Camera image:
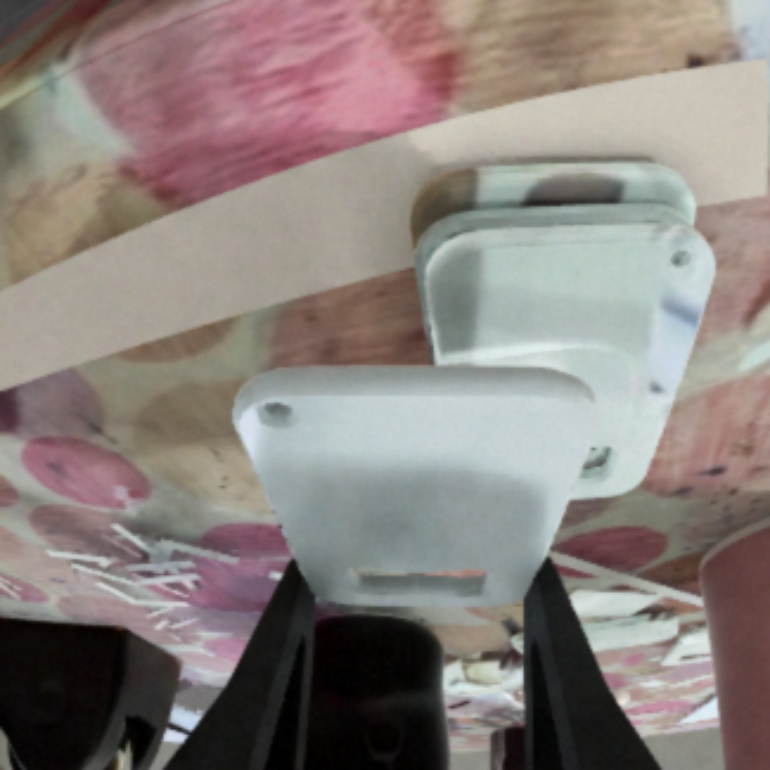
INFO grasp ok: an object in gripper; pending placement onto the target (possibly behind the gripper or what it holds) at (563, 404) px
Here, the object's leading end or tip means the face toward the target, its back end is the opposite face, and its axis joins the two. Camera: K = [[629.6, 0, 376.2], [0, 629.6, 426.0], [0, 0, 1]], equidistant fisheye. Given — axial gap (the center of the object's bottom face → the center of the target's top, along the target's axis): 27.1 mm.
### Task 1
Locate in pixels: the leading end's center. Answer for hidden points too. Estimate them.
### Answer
[418, 510]
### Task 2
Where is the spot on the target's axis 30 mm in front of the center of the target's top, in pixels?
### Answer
[583, 542]
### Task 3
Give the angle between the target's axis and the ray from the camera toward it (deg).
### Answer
54°
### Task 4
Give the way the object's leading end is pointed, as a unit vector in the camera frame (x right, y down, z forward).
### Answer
[0.05, -0.82, 0.57]
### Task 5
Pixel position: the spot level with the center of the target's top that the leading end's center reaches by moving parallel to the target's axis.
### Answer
[418, 381]
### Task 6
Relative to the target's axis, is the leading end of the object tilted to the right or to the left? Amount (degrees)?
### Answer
Right, 1°
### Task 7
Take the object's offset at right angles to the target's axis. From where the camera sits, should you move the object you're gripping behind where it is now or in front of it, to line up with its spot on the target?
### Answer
Behind
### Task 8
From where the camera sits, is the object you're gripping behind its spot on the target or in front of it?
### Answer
In front
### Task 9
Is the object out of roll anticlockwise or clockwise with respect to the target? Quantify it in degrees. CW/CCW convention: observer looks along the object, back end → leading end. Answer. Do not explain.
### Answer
Clockwise, 5°
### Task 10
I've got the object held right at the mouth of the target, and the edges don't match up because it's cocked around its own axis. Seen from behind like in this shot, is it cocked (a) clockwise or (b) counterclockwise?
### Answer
a
